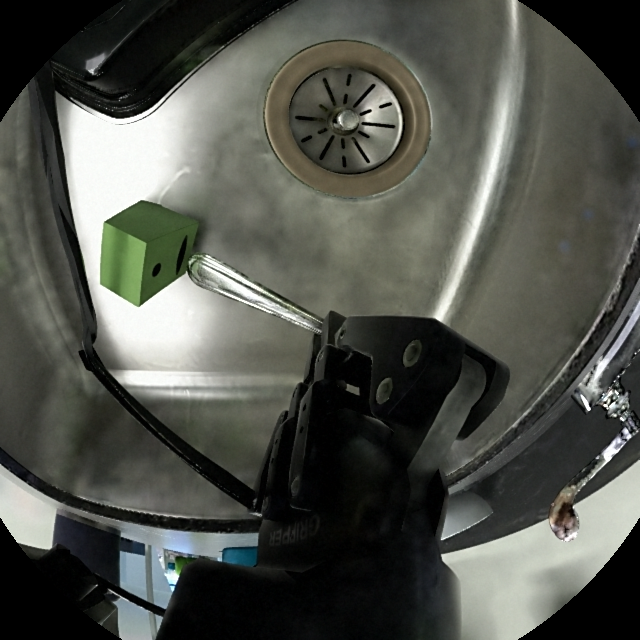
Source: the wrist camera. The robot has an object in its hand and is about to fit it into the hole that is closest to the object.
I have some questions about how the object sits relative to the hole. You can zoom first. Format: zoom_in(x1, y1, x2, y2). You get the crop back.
zoom_in(150, 200, 300, 350)
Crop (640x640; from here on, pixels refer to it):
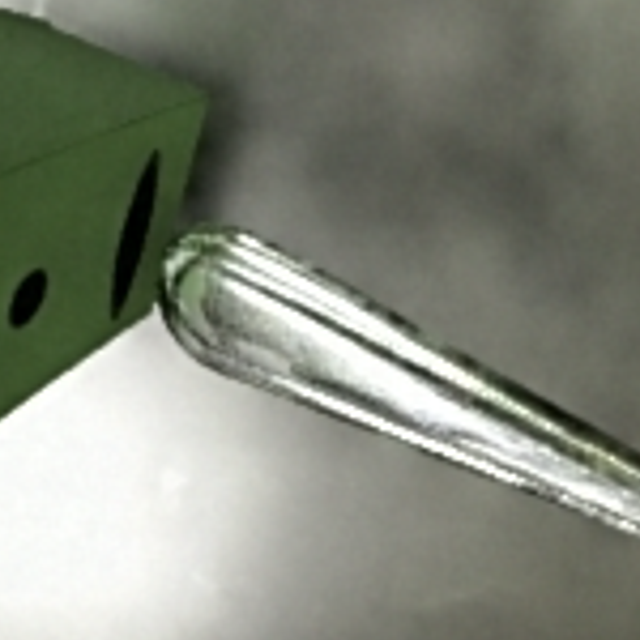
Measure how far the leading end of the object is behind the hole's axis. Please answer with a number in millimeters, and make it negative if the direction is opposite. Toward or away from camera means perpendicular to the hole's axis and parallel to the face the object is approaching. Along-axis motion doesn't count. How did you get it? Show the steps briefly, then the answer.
Leading end at (160, 266), hole at (133, 238)
Gap along the axis ≈ 6.0 mm
Pushed straight in, it lands at (127, 250)
Its miss has a component of 0.5 px toward the viewer
Scale that way ≈ 2.82 px/mm
Offset = 0.5 / 2.82 = 0.2 mm
Final answer: -0.2
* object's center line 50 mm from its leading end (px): (467, 417)
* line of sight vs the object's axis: 67°
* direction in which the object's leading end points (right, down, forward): [-0.89, -0.43, -0.15]
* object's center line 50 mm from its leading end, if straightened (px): (468, 415)
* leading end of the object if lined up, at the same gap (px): (166, 254)
